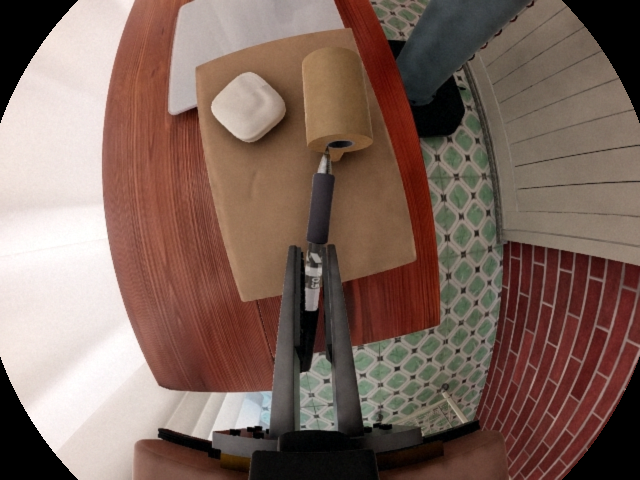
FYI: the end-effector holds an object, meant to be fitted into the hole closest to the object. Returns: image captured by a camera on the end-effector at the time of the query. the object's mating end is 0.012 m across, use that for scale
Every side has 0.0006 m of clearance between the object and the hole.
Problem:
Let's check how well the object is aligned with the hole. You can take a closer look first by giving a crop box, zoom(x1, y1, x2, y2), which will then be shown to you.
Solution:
zoom(260, 110, 370, 220)
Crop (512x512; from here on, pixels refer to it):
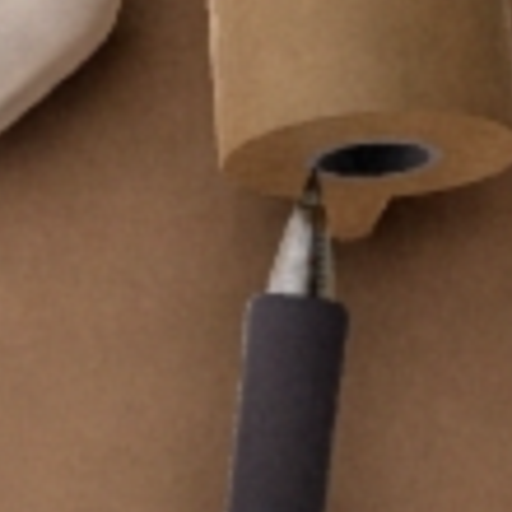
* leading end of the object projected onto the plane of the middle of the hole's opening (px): [314, 161]
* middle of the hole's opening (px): [373, 160]
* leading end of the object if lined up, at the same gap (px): [374, 165]
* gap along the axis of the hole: 0.6 mm
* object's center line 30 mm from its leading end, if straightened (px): [335, 419]
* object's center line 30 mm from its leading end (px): [286, 419]
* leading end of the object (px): [315, 165]
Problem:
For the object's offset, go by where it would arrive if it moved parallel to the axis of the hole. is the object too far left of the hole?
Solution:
yes
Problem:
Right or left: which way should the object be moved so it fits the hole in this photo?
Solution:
right
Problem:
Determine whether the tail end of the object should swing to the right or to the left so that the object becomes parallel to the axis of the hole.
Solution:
right
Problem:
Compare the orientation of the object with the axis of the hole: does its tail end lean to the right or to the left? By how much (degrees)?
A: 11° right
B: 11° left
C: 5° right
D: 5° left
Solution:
B
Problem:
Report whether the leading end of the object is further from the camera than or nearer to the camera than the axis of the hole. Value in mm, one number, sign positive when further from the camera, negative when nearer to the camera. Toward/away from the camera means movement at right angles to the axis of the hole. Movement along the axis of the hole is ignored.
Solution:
-1.5
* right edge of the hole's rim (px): [430, 156]
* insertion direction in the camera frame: [-0.07, -0.99, -0.11]
